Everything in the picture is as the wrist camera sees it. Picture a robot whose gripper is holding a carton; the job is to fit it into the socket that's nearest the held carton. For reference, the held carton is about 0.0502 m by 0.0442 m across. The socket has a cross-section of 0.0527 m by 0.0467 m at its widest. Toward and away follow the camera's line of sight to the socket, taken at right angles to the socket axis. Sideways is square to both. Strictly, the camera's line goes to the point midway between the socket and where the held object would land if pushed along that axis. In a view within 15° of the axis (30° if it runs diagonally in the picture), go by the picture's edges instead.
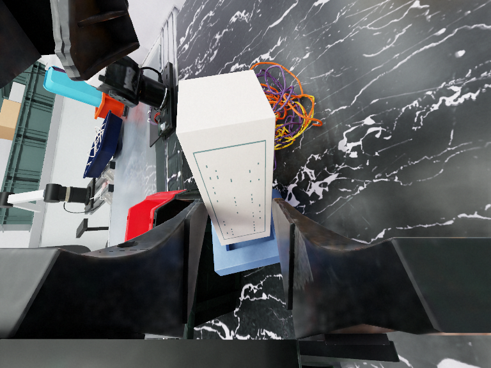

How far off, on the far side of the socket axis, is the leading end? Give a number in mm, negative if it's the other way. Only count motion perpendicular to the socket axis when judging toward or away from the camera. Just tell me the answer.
-1
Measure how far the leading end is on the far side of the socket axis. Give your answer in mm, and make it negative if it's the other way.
-1
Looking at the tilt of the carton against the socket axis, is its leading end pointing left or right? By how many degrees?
Left, 8.2°
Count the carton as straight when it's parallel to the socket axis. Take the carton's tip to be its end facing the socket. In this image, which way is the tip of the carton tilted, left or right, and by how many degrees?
Left, 8.2 degrees
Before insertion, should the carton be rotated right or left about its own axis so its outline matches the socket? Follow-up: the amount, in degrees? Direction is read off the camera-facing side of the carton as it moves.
Left, 0.8°
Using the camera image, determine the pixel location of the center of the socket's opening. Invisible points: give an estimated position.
x=245, y=220
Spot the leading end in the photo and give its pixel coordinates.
x=241, y=216
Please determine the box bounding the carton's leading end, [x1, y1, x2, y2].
[216, 192, 270, 246]
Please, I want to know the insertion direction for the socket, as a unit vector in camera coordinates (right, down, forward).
[0.22, 0.60, 0.77]
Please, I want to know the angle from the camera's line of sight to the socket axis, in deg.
30.0°
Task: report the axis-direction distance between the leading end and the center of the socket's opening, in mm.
12 mm
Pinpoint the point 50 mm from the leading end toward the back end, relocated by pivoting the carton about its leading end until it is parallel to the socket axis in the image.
x=226, y=186
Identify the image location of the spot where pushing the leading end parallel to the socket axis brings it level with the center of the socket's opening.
x=244, y=222
